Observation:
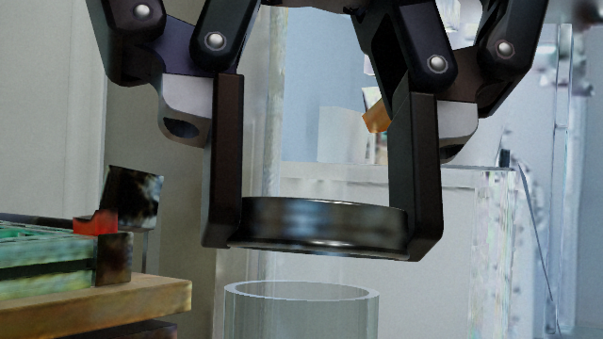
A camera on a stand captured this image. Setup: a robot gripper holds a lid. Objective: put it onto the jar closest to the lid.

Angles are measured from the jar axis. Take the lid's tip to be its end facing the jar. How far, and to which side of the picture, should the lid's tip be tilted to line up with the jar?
2° to the right
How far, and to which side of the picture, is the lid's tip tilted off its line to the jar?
2° to the left
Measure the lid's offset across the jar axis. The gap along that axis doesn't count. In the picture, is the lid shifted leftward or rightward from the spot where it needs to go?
It's shifted rightward.
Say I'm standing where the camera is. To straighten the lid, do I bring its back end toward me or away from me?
Toward
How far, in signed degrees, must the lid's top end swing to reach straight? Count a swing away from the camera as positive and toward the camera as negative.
-7°
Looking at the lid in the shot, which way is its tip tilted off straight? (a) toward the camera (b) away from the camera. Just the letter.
a
